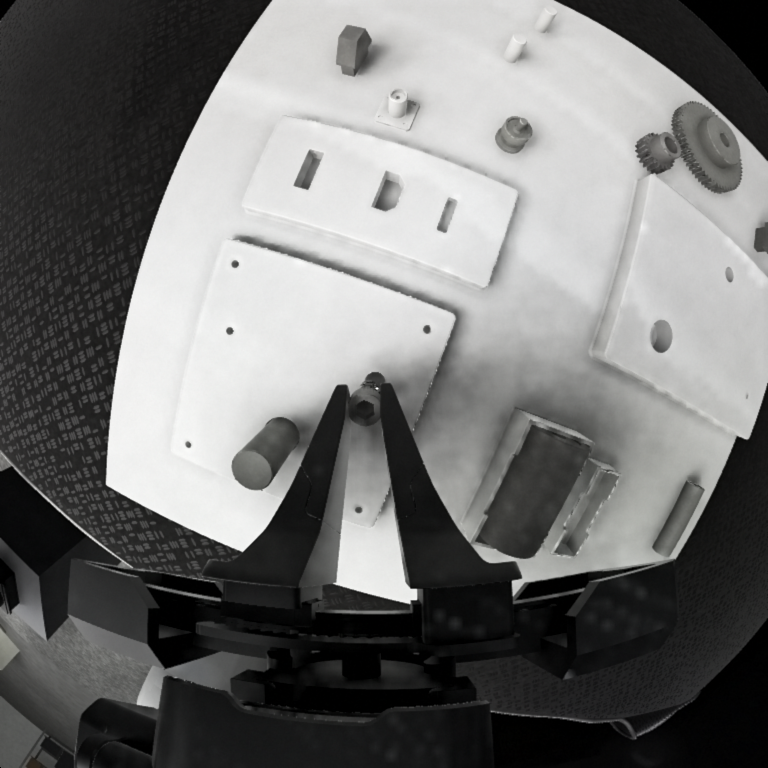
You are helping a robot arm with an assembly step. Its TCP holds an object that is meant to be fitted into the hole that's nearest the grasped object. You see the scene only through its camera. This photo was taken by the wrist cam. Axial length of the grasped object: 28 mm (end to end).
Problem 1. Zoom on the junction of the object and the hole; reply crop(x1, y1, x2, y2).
crop(310, 350, 410, 450)
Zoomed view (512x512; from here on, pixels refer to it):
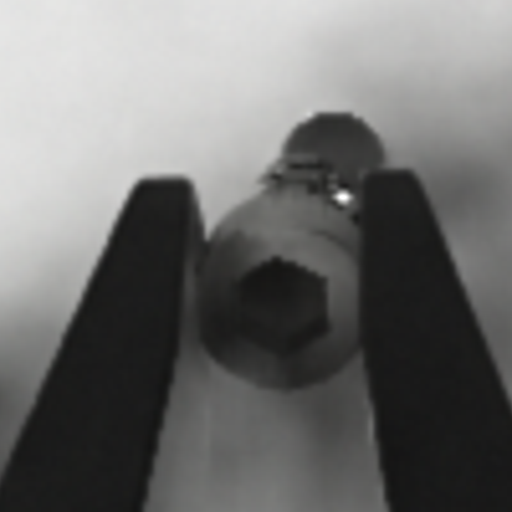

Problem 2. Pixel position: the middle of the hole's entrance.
[333, 164]

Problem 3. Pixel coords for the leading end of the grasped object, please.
[302, 198]

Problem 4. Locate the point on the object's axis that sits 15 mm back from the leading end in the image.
[291, 251]

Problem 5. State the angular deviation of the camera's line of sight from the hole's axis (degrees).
10

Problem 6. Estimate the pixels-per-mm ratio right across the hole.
11.9

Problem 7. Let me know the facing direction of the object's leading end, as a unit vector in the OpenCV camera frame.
[0.02, -0.26, 0.97]

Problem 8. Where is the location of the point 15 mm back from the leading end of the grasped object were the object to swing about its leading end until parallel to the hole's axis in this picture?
[294, 235]

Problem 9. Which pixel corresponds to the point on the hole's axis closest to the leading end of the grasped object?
[333, 166]

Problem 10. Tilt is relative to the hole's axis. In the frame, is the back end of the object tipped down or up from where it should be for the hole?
down

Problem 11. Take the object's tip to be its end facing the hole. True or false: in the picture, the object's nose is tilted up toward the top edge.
True

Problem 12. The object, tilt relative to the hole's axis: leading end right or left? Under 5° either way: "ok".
ok

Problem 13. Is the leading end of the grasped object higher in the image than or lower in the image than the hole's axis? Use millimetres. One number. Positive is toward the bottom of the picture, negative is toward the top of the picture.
2.8

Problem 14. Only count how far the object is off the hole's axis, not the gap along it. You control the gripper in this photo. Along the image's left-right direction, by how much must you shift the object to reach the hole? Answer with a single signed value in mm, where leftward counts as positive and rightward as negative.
-2.6 mm

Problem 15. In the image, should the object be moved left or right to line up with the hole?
Right

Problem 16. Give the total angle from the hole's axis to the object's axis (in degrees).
5
